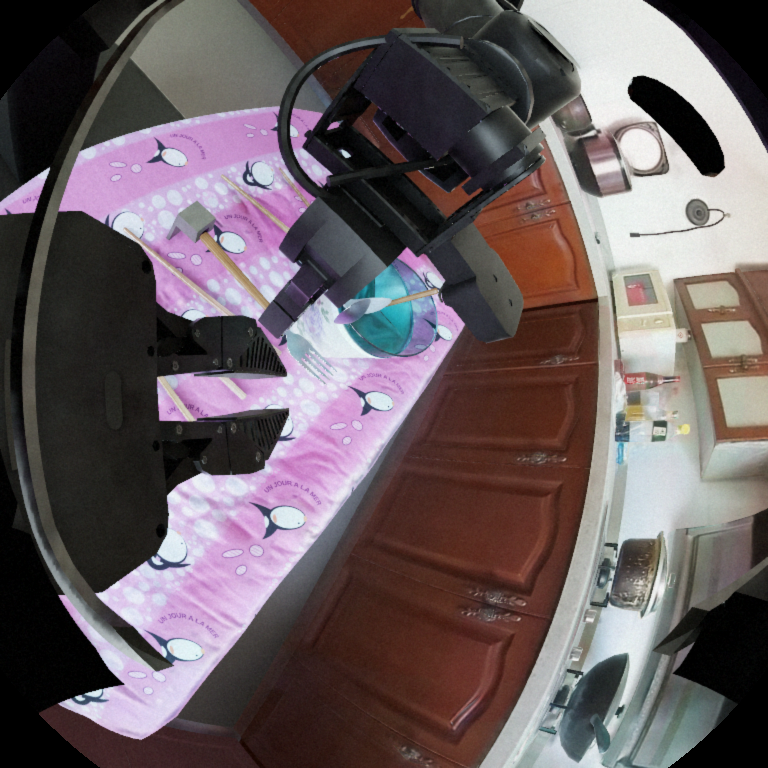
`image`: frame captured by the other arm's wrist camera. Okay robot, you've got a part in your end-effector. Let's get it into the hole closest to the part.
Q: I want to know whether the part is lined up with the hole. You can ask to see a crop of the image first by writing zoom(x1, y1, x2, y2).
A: zoom(150, 180, 250, 280)
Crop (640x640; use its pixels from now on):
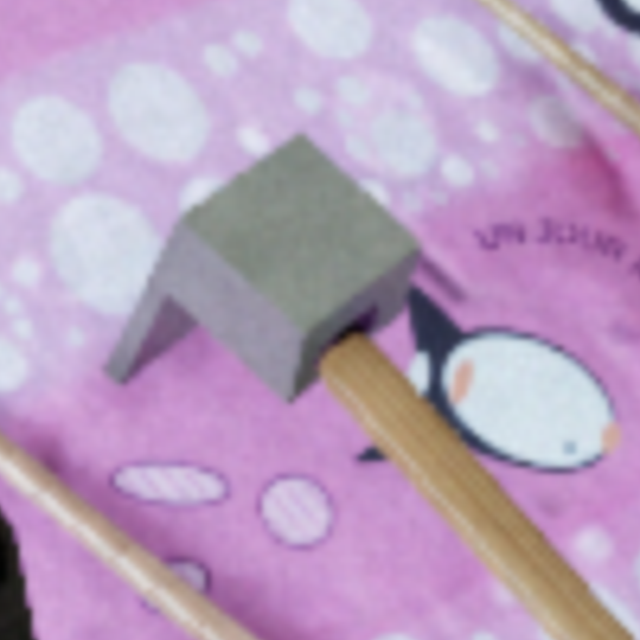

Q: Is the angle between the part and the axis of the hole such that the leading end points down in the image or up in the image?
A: Up

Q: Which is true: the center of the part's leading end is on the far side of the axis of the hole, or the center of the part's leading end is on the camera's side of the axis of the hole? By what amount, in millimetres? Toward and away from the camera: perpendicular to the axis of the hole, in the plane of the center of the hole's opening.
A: Hard to tell from this view: somewhere between 7.0 mm to the camera's side and 7.0 mm to the far side. I'd look again from closer, or from another side.

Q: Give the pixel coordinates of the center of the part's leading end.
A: (337, 348)

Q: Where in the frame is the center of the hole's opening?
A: (347, 337)

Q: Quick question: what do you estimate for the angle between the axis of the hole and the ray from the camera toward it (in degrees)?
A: 70.8°

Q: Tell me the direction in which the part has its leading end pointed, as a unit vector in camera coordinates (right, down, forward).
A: [-0.60, -0.69, -0.41]

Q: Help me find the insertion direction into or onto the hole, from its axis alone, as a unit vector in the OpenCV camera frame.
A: [-0.69, -0.63, -0.37]

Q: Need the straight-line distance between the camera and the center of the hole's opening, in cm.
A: 35.6 cm

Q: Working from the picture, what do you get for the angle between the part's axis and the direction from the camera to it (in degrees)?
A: 73.5°

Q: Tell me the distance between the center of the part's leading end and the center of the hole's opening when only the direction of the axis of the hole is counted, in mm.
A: 0.5 mm

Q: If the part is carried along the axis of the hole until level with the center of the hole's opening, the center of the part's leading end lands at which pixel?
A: (335, 346)
